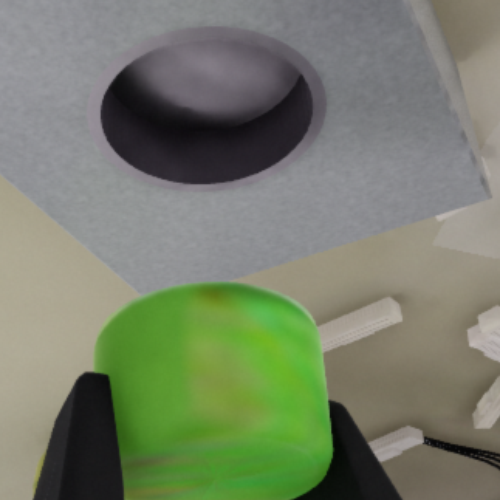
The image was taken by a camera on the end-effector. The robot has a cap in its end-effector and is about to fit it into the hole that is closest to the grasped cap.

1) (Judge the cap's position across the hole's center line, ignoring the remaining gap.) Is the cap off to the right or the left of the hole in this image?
The left
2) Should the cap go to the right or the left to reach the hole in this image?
The right
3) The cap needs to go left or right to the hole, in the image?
Right
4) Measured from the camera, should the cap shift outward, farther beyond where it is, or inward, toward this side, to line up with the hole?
Inward
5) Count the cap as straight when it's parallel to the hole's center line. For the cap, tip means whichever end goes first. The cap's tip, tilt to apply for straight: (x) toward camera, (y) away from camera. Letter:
x
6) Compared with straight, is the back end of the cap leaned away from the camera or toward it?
Toward the camera
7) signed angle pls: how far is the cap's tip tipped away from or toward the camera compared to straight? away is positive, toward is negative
+2°
